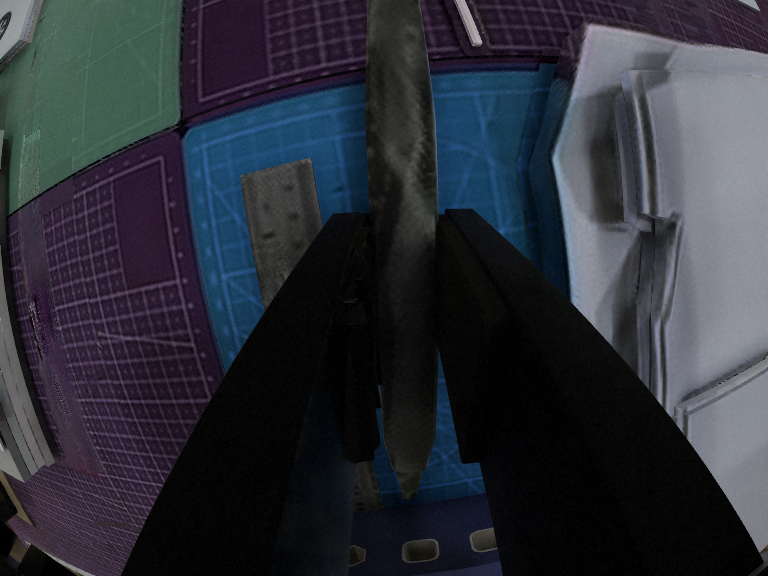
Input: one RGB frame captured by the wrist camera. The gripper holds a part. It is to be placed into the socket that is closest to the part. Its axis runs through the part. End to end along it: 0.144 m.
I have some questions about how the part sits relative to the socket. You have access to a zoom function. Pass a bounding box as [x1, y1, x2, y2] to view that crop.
[340, 356, 560, 576]
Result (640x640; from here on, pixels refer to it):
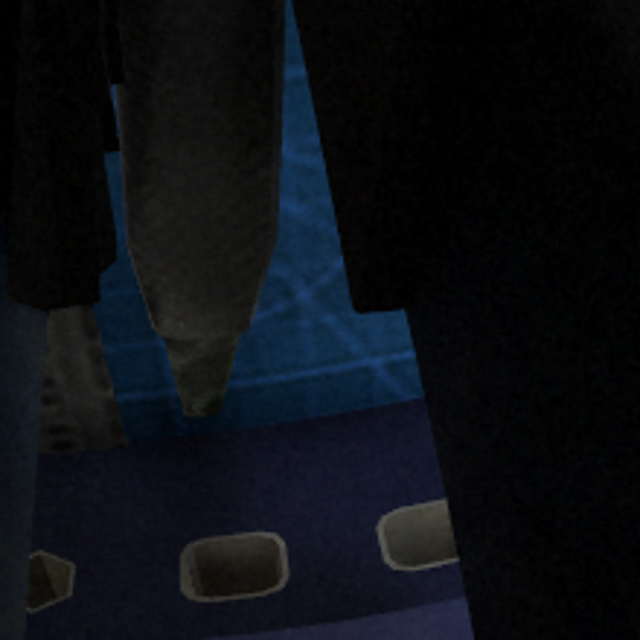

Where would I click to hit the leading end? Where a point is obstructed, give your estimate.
x=202, y=414

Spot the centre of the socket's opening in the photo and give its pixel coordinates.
x=233, y=566

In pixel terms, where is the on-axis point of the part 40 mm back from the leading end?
x=198, y=131

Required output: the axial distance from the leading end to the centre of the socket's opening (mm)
32 mm

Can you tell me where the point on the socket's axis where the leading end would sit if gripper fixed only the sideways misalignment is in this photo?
x=201, y=403

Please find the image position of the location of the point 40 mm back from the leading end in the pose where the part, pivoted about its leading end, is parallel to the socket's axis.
x=143, y=105

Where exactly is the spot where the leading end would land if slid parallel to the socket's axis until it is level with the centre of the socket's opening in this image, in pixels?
x=234, y=577

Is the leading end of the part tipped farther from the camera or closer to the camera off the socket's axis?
farther

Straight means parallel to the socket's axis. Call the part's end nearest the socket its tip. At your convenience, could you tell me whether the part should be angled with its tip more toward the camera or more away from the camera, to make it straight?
Toward

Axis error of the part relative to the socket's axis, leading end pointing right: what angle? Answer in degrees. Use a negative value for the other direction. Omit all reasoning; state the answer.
-6.3

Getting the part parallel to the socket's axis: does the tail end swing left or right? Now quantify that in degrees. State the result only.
left, 6.3 degrees

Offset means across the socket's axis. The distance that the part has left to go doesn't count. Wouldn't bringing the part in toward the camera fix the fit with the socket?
No

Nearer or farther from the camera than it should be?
nearer
